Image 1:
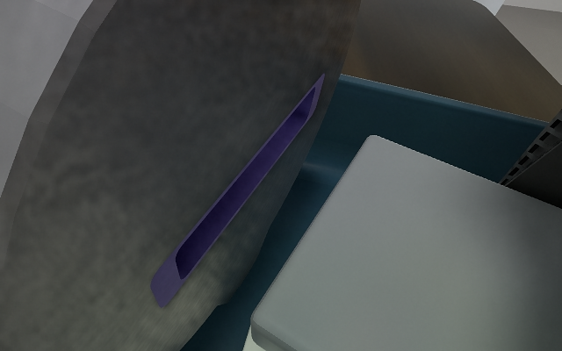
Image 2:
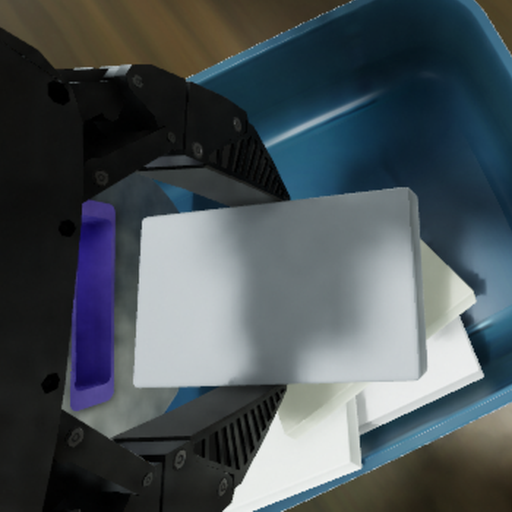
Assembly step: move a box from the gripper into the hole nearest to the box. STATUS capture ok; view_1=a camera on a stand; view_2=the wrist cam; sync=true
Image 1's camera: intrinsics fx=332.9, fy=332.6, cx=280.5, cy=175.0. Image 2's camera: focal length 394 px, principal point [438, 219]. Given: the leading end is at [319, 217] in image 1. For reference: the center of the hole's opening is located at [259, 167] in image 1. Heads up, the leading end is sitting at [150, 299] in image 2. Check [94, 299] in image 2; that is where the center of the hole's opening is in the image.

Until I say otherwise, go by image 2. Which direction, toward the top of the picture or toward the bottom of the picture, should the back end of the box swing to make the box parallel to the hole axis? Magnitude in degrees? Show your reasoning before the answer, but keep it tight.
Leading end at [150, 299]
50 mm back along its center line: [241, 292]
If it were straight, that would be at [248, 286]
The difference has a component of 4.9 px toward the bottom of the picture
At about 2.13 px/mm, that's 4.9 / 2.13 = 2.3 mm
Its back end leans asin(2.3 / 50) = 3° that way, so its leading end points toward the top of the picture
Final answer: 3° up

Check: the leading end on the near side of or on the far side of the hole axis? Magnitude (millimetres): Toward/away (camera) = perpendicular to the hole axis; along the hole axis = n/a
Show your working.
Image 2: leading end at [150, 299], hole at [94, 299]
Image 1: leading end at [319, 217], hole at [259, 167]
Let g be the gap along the axis, d the offset away from image 2's camera, and s the offset downward in image 2
s ≈ 3.4 mm
In image 2 it looks 20.4 mm out along the axis: 0.7 g + 0.71 d - 0.01 s = 20.4
In image 1 it looks 23.8 mm out along the axis: 0.96 g + 0.22 d - 0.15 s = 23.8
Solving: g = 24.2 mm, d = 4.9 mm
Final answer: 4.9 mm to the far side

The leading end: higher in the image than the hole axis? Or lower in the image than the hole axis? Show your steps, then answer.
Leading end at [150, 299], hole at [94, 299]
Gap along the axis ≈ 24.0 mm
Pushed straight in, it lands at [104, 305]
Its miss has a component of 7.0 px toward the bottom of the picture
Scale that way ≈ 2.07 px/mm
Offset = 7.0 / 2.07 = 3.4 mm
Final answer: lower

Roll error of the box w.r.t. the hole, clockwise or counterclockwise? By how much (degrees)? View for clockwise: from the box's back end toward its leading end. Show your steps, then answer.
Across its leading end, its midline runs from [146, 383] to [154, 219]
Matched to the hole, that would run from [147, 383] to [153, 219]
So it's rolled about 1° clockwise
Final answer: 1° clockwise

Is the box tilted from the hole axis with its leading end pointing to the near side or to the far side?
far side

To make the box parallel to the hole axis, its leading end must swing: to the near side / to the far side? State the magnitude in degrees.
6° to the near side
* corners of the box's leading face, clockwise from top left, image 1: [369, 131], [360, 160], [247, 338], [246, 318]
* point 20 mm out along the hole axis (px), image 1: [315, 195]
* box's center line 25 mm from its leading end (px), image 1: [395, 256]
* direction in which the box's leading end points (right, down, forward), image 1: [-0.86, -0.41, 0.31]
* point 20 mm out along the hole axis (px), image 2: [133, 294]
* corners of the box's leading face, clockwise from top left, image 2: [140, 217], [167, 222], [160, 379], [130, 388]
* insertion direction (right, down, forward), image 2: [-0.99, 0.13, 0.06]
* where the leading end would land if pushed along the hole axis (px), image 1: [253, 183]
